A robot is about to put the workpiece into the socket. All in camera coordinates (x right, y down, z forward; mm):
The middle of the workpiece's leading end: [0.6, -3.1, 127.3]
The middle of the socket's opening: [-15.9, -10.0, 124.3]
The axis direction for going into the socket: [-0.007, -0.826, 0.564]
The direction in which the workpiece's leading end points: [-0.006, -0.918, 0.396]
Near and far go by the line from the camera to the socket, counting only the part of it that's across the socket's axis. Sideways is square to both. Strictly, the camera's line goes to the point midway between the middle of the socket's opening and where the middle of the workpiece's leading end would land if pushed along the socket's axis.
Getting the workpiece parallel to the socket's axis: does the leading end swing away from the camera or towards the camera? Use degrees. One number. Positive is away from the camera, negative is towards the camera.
11

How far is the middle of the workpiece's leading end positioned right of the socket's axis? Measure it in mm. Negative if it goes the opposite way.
16.9

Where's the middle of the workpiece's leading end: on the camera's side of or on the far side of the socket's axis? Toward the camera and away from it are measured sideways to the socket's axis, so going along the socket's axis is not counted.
Far side

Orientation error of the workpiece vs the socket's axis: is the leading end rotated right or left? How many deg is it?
Left, 1°
